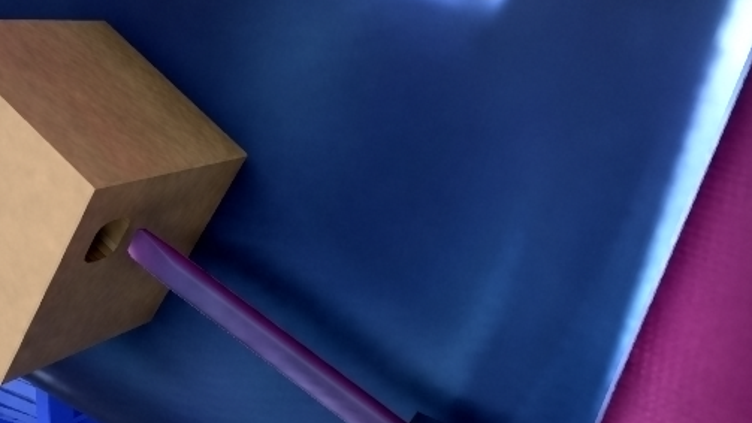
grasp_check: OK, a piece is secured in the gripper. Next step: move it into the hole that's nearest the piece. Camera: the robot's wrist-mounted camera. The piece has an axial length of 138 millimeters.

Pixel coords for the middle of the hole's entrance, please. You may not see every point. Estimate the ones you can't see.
(107, 240)

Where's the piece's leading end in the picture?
(133, 239)

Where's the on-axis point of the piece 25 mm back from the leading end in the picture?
(229, 311)

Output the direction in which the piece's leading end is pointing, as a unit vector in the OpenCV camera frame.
[-0.80, -0.59, 0.10]

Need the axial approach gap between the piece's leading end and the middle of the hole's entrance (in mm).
4.7

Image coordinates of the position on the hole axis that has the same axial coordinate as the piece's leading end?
(122, 255)

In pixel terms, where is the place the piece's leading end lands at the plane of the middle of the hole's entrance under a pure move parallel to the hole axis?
(117, 224)

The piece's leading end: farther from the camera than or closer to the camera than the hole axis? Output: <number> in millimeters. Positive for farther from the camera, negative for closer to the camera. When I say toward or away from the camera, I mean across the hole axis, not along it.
-2.2

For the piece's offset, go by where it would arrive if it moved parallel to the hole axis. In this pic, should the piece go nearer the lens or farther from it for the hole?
Farther

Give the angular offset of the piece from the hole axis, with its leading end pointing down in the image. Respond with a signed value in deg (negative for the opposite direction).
7

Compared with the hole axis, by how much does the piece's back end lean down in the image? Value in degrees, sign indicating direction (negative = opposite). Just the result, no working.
-7

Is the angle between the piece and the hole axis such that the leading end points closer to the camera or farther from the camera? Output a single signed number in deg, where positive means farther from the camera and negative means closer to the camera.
-1
